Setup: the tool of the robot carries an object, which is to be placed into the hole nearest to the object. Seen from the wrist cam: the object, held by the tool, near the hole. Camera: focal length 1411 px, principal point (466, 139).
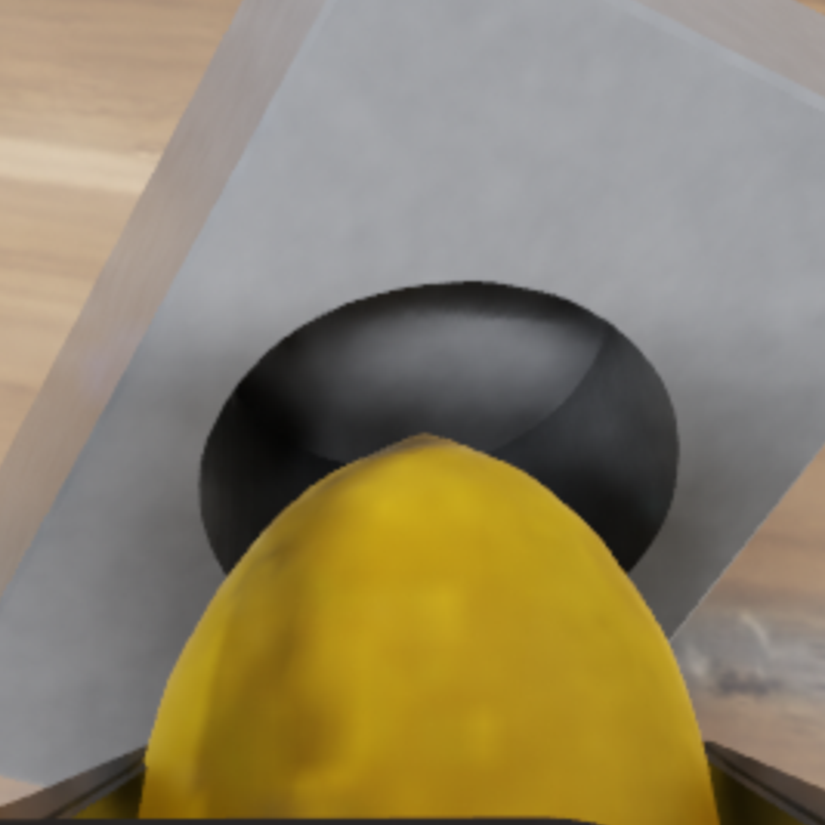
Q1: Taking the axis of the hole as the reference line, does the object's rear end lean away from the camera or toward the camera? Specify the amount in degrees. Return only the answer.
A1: Away, 22°

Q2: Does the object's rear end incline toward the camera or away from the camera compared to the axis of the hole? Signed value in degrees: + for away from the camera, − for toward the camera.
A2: 22

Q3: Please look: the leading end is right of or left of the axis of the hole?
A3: Left

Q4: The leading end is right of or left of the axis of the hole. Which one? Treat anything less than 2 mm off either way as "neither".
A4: neither

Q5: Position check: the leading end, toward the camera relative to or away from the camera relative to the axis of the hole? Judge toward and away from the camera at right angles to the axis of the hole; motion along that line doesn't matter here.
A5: Toward

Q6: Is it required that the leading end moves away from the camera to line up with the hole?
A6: Yes

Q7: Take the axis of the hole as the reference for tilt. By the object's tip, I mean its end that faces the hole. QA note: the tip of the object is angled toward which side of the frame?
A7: Right

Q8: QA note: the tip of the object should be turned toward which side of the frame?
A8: Left

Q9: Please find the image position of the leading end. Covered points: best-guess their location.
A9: (424, 437)

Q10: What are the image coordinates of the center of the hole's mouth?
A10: (444, 485)

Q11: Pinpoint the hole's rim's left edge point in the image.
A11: (202, 528)

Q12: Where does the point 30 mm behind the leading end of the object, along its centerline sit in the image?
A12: (423, 687)

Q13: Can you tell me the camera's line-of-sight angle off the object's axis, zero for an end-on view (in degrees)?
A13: 62°

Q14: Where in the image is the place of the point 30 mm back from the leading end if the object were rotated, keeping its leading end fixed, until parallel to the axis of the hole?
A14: (453, 622)
